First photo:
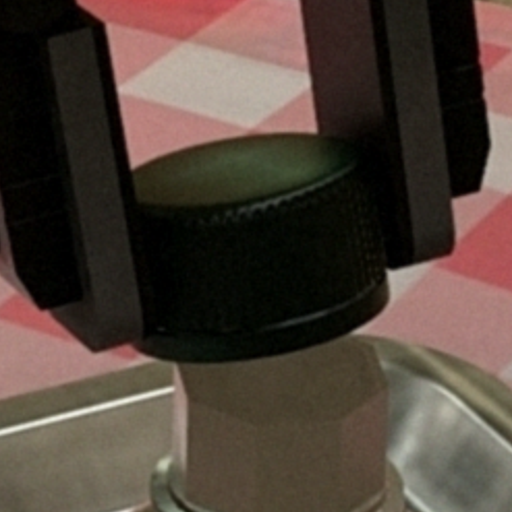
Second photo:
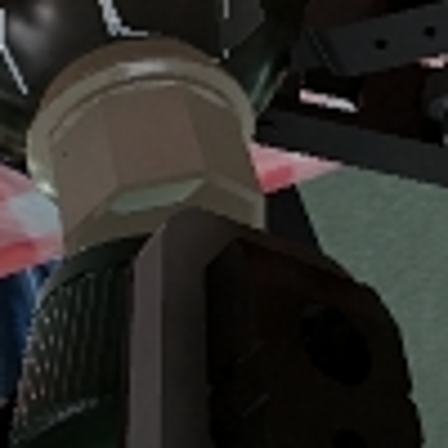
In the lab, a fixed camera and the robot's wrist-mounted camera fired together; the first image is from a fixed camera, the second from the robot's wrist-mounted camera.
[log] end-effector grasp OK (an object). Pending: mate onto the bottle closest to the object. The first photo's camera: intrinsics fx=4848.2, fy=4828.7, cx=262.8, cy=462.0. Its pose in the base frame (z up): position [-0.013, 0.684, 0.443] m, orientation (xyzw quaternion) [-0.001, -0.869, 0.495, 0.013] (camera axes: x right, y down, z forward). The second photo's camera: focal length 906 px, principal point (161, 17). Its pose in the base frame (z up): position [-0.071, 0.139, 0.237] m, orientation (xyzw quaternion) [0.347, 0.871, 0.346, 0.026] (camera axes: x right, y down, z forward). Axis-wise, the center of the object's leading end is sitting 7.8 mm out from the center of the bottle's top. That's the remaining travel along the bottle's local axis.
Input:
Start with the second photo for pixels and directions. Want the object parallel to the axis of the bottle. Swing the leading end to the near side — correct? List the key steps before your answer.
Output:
If it were straight, the object would be seen about 59° from end-on
It's seen about 56° from end-on
Its tail end leans 59 - 56 = 3° to the near side, so its leading end points to the far side
Answer: yes
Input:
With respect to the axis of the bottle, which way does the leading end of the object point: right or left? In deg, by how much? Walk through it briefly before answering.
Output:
Leading end at (173, 320)
10 mm back along its center line: (167, 408)
If it were straight, that would be at (194, 408)
The difference has a component of 25.6 px left
At about 10.06 px/mm, that's 25.6 / 10.06 = 2.5 mm
Its tail end leans asin(2.5 / 10) = 14° that way, so its leading end points right
Answer: right, 14°
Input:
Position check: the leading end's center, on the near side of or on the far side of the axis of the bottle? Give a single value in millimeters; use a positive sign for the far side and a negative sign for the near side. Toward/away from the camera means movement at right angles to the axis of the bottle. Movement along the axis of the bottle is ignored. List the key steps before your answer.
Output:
The second photo: leading end at (173, 320), bottle at (167, 243)
The first photo: leading end at (258, 318), bottle at (280, 371)
Let g be the gap along the axis, d the offset away from the second photo's camera, and s the offset to the right in the second photo
s ≈ -1.3 mm
In the second photo it looks 8.1 mm out along the axis: 0.81 g + 0.59 d = 8.1
In the first photo it looks 5.8 mm out along the axis: 0.87 g - 0.43 d - 0.24 s = 5.8
Solving: g = 7.8 mm, d = 3.0 mm
Answer: 3.0
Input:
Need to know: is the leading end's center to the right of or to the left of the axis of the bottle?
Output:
left
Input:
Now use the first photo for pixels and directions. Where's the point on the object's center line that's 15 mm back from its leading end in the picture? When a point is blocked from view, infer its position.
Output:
(236, 190)
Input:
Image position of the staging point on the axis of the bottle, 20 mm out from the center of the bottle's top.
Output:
(285, 213)
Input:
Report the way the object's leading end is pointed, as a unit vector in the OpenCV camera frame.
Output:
[0.16, 0.93, 0.33]
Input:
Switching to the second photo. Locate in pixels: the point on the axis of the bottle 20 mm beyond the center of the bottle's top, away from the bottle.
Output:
(208, 412)
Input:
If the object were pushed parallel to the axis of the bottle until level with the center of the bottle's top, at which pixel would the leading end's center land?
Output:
(159, 261)
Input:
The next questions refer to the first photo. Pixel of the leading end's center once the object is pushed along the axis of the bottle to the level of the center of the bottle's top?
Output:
(257, 379)
